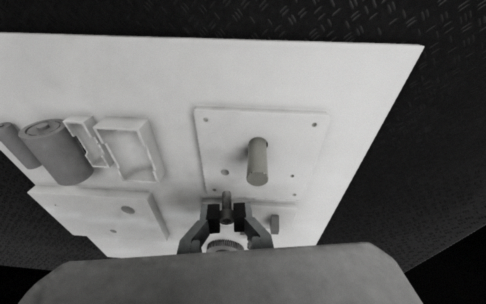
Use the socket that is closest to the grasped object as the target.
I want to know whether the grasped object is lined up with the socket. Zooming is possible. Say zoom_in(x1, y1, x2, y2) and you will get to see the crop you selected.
zoom_in(180, 140, 280, 240)
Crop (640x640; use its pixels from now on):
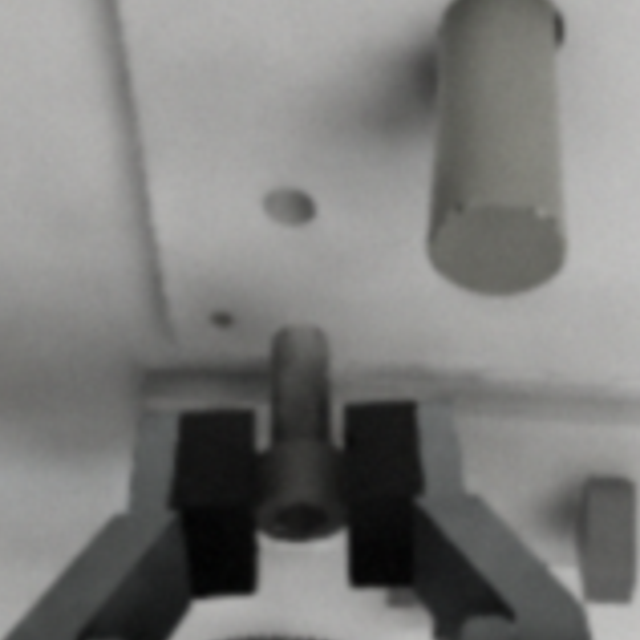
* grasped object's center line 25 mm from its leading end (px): (301, 496)
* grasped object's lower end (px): (300, 340)
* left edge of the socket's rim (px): (263, 203)
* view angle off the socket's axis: 45.8 degrees
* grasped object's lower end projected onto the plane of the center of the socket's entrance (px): (320, 219)
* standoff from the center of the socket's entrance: 25.0 mm
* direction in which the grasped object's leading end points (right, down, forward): [-0.07, -0.66, 0.75]
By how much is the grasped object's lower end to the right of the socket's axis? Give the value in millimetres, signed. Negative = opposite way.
5.4
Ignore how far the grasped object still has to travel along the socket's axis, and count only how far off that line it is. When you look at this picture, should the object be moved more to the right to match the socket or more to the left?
left
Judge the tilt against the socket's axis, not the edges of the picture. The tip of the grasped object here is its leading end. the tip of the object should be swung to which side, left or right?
right
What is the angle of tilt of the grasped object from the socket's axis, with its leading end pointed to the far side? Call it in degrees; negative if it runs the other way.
-1.0
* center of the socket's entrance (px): (288, 208)
